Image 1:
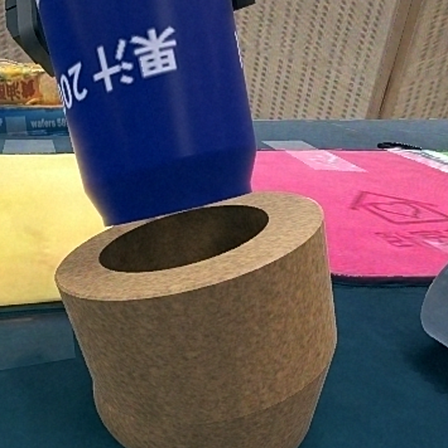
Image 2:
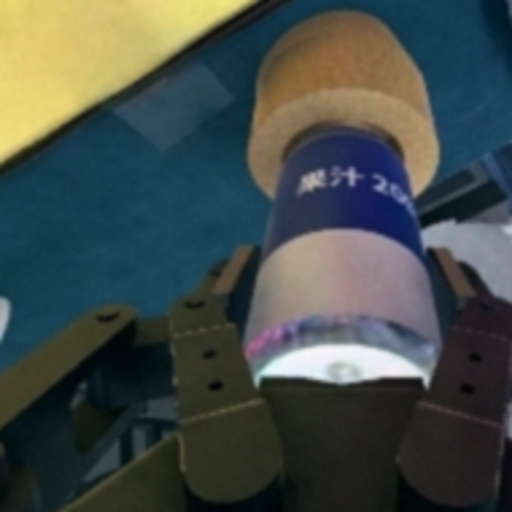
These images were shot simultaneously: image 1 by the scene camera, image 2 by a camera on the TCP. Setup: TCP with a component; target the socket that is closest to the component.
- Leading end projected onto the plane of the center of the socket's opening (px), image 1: (182, 232)
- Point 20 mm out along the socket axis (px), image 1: (165, 175)
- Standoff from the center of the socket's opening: 8.0 mm
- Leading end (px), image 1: (176, 209)
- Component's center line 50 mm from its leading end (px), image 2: (343, 257)
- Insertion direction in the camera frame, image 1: [0.27, 0.87, 0.40]
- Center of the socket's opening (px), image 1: (180, 235)
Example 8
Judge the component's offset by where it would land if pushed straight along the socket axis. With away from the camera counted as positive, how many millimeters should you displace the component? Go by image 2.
2.6 mm
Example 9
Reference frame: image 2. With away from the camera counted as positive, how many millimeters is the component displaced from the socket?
-2.6 mm
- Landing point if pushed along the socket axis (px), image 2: (343, 160)
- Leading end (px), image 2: (343, 174)
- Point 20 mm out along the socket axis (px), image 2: (343, 199)
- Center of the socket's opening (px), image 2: (343, 164)
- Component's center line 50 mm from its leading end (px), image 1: (142, 48)
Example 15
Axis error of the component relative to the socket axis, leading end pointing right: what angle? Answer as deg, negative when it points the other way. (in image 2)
+0.8
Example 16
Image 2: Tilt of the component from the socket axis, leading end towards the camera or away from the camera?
Away
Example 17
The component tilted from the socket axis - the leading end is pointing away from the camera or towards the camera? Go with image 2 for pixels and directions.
Away
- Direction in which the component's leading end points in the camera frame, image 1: [0.23, 0.95, 0.20]
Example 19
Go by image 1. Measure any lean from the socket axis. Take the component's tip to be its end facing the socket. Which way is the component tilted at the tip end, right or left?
Left
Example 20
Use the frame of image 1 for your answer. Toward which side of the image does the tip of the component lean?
Left
